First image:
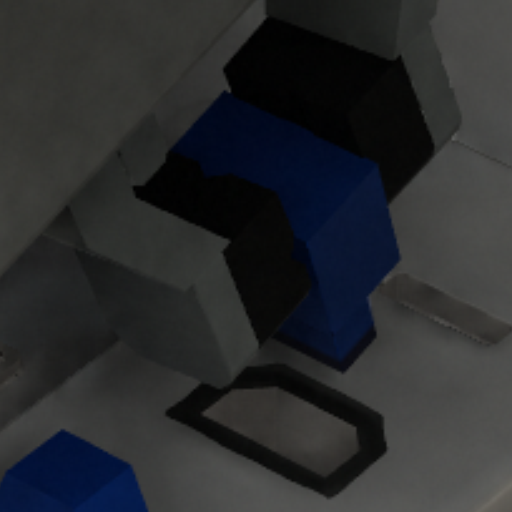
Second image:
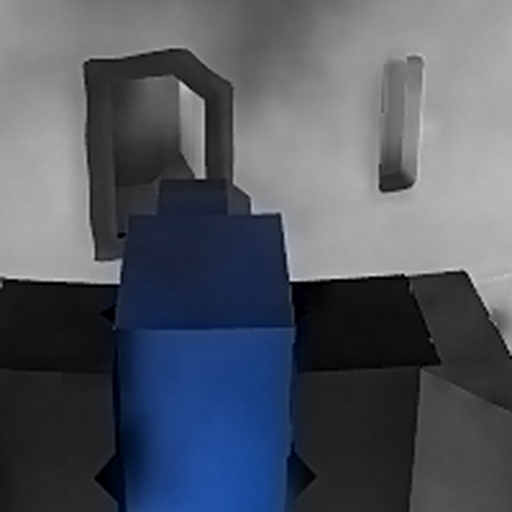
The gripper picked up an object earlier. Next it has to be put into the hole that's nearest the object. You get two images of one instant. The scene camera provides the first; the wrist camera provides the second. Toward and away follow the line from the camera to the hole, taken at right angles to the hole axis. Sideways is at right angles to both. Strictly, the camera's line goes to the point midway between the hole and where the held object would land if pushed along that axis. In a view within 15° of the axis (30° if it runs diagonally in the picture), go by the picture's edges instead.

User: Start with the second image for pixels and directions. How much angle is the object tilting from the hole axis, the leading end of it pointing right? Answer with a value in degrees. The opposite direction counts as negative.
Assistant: 15
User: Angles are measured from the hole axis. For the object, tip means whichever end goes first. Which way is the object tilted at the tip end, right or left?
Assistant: Right
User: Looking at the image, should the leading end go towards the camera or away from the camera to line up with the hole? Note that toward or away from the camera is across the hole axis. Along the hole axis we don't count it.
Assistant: Towards
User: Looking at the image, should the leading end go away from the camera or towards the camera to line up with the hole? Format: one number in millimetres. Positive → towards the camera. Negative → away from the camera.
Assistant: 2.3
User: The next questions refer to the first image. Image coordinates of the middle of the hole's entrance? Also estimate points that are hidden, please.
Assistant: [289, 422]
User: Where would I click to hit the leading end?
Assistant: [307, 318]
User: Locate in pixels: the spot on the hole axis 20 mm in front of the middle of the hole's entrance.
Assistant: [289, 279]
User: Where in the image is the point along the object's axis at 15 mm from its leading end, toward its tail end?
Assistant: [283, 231]
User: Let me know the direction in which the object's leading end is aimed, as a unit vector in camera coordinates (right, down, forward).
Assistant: [0.21, 0.61, 0.77]
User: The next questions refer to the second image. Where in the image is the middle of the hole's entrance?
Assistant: [161, 158]
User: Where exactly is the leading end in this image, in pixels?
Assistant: [205, 254]
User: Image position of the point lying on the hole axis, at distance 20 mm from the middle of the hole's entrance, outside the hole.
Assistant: [217, 256]
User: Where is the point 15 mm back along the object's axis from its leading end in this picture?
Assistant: [205, 351]
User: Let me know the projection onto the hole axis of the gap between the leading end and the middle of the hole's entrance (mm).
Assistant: 15.8
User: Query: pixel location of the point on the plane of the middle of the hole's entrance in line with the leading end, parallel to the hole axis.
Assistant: [162, 178]
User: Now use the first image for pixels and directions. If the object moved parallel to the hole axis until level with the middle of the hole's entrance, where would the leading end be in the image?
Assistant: [306, 430]
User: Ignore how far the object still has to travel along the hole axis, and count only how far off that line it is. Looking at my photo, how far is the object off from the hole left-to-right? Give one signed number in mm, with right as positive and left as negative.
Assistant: +1.9 mm
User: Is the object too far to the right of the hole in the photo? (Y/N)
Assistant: Y
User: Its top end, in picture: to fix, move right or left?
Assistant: right
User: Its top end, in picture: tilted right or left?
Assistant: left
